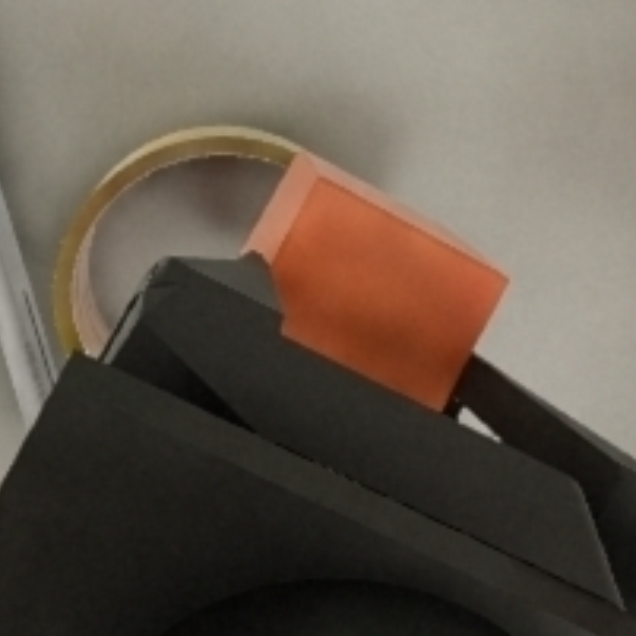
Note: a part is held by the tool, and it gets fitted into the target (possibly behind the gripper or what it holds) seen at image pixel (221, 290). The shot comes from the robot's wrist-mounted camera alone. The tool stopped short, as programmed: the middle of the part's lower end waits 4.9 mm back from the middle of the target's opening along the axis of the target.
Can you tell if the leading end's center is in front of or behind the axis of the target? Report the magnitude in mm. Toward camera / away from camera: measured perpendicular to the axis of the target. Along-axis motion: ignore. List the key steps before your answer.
Leading end at (331, 271), target at (221, 290)
Gap along the axis ≈ 4.9 mm
Pushed straight in, it lands at (329, 266)
Its miss has a component of 4.1 px toward the viewer
Scale that way ≈ 3.64 px/mm
Offset = 4.1 / 3.64 = 1.1 mm
Answer: 1.1 mm in front
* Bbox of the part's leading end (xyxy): [205, 145, 454, 393]
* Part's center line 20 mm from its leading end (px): (340, 292)
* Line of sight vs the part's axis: 16 degrees
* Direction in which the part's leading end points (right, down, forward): [-0.13, -0.06, 0.99]
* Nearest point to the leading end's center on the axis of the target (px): (221, 295)
